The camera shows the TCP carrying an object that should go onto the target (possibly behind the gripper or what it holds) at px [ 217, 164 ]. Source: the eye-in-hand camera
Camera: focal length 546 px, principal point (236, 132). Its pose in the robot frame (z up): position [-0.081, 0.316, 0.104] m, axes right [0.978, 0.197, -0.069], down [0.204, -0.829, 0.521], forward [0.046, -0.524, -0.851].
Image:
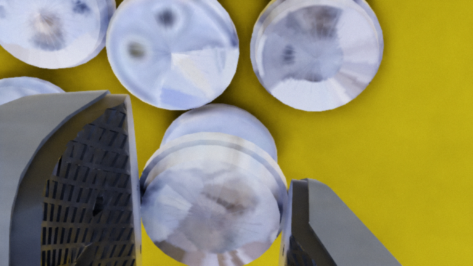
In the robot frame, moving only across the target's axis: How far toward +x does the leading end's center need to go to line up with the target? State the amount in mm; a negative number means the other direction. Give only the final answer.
0
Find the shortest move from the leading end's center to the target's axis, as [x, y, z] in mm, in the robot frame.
[0.1, -9.1, 0.0]
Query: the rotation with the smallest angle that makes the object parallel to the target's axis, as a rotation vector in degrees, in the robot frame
[1, 0, 0]
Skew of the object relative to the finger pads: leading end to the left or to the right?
right
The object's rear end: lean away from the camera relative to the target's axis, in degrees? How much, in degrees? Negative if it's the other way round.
-1
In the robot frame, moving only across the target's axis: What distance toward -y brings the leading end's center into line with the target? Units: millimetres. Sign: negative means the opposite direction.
+9
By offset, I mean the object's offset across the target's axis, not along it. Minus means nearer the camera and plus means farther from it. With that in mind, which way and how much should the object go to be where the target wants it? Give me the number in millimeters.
+9 mm
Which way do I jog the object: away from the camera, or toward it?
away
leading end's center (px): (214, 194)
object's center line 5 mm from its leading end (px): (210, 212)
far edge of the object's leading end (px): (204, 249)
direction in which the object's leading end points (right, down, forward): [0.07, -0.51, 0.86]
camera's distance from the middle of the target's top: 11.9 cm
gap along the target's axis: 22 mm
